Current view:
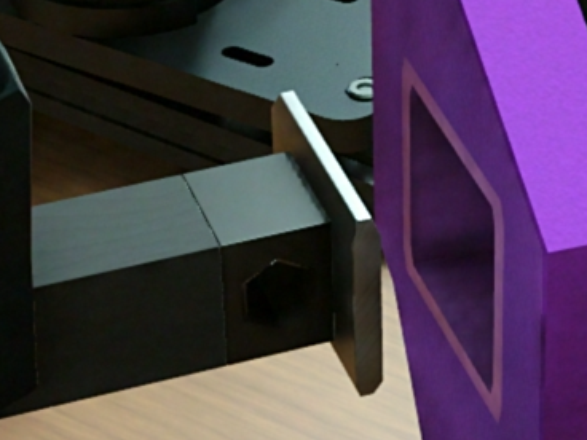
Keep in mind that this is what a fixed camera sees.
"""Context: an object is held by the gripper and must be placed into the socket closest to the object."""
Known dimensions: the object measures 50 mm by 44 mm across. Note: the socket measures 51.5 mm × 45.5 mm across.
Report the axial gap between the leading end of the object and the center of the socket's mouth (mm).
23 mm
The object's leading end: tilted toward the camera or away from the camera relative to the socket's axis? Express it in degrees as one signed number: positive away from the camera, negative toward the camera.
1
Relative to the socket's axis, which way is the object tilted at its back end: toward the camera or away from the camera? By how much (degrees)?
Toward, 1 deg
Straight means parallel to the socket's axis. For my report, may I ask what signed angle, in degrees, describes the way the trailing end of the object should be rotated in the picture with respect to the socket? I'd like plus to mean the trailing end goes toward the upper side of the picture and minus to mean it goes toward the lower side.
+2°
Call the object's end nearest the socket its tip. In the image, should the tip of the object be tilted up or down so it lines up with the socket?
down
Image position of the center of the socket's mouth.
(450, 237)
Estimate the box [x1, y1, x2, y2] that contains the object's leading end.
[298, 85, 384, 396]
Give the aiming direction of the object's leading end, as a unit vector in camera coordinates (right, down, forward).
[0.94, -0.21, 0.27]
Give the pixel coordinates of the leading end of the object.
(340, 239)
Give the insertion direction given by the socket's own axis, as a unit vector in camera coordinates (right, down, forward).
[0.95, -0.19, 0.26]
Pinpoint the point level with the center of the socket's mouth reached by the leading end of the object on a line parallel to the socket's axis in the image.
(446, 218)
